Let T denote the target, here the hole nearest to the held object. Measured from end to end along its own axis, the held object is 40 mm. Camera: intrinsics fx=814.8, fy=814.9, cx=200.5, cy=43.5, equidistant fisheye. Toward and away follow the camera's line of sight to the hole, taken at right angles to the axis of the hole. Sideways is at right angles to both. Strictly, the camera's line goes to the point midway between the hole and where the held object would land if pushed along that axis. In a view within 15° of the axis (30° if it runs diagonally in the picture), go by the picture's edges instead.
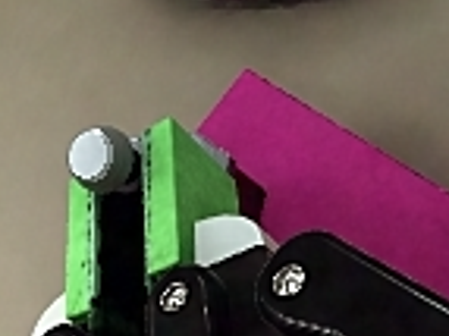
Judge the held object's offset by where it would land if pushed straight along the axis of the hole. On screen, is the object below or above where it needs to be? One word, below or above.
above

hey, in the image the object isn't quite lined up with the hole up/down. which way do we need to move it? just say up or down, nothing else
down

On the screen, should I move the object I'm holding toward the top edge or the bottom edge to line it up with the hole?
bottom

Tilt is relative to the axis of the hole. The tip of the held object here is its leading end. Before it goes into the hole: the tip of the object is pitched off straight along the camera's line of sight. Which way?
Away from the lens

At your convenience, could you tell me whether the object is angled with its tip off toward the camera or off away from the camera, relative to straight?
Away

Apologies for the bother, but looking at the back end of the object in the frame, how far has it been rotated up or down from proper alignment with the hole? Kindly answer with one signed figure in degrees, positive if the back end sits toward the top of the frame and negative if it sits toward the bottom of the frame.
-11°

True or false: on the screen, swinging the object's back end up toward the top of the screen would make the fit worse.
False

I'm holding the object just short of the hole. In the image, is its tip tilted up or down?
Up

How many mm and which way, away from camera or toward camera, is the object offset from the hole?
2 mm toward the camera.

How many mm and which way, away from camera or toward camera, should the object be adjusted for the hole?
2 mm away from the camera.
